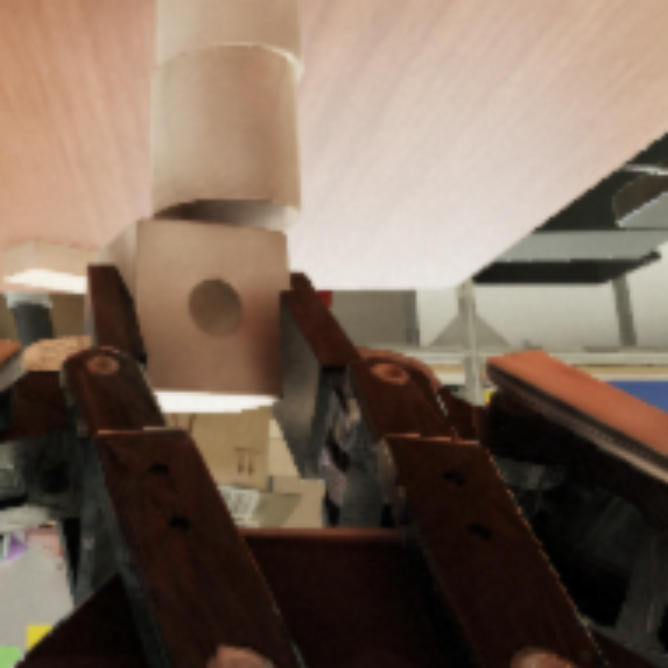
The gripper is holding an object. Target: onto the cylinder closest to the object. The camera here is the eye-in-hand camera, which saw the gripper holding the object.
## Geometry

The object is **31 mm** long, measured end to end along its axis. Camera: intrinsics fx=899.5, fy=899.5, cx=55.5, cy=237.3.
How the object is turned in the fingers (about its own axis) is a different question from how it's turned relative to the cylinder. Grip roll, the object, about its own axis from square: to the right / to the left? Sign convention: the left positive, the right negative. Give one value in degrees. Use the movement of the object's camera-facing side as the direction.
-11.4

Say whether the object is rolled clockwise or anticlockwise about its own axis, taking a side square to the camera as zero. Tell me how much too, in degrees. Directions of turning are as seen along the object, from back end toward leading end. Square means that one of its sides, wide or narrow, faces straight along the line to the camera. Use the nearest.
Clockwise, 21.3°

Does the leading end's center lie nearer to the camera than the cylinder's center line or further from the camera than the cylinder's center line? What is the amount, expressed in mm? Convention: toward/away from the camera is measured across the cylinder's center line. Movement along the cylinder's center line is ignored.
Can't tell exactly from this view: somewhere between 4 mm nearer and 7 mm further. A closer look or another angle would help.

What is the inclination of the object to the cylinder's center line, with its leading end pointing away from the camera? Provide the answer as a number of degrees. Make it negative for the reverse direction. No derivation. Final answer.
+1.0

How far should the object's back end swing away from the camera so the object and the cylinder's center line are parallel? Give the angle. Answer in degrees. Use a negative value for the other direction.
+1.0
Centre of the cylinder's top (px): [225, 221]
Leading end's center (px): [184, 243]
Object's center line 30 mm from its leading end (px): [186, 401]
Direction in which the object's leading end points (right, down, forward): [0.03, -0.96, 0.28]
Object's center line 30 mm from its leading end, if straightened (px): [187, 401]
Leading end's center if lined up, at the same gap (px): [225, 242]
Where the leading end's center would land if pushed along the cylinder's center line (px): [183, 223]
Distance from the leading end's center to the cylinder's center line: 8 mm
